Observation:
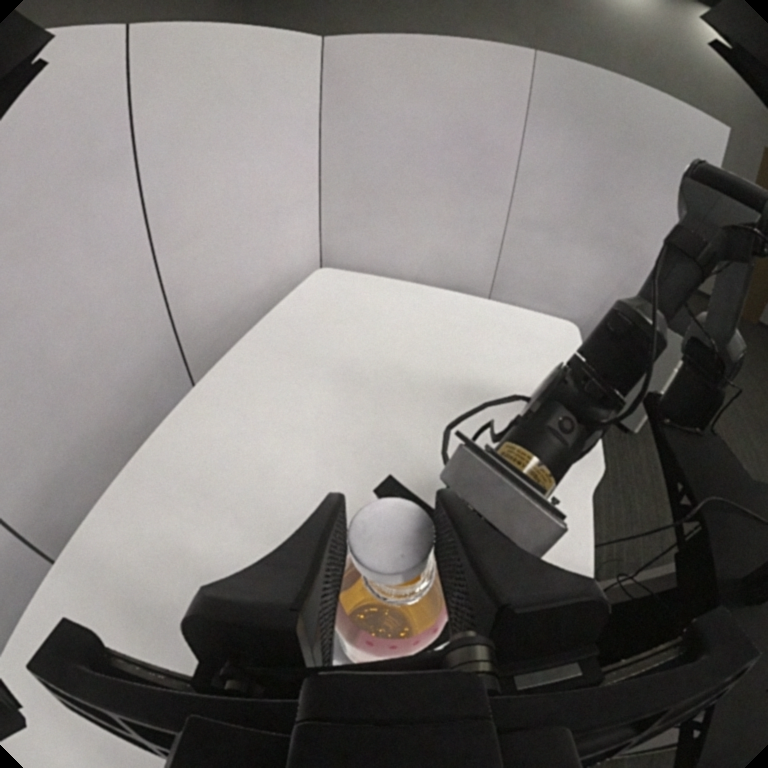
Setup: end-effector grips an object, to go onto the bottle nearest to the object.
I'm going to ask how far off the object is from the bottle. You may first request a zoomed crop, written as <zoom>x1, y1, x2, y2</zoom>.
<zoom>310, 480, 460, 630</zoom>
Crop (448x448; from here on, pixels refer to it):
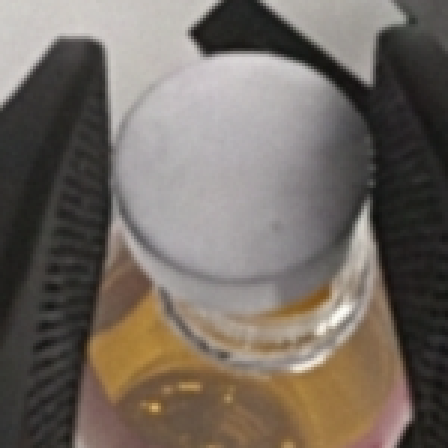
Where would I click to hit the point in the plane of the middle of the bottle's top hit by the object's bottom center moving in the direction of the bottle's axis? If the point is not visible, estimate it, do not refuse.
(240, 215)
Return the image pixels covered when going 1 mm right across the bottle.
8.0
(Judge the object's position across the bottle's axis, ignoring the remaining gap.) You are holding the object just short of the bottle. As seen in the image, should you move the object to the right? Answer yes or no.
Yes
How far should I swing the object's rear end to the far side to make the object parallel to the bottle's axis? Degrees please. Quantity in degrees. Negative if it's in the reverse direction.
0
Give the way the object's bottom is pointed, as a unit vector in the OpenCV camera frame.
[0.04, 0.76, 0.65]
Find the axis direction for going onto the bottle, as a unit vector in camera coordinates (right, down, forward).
[-0.06, 0.74, 0.67]
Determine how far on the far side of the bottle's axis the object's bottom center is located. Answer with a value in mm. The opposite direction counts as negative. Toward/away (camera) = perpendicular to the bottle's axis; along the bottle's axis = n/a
2
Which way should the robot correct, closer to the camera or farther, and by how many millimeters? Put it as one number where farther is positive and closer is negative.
-2 mm
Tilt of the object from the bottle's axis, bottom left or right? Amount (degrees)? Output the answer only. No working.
Right, 6°
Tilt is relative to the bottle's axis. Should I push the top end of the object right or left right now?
Right
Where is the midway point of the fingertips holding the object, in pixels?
(241, 97)
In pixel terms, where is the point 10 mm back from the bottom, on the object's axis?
(241, 167)
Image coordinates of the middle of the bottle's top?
(271, 237)
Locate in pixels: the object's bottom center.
(243, 201)
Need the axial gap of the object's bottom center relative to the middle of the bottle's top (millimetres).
5 mm
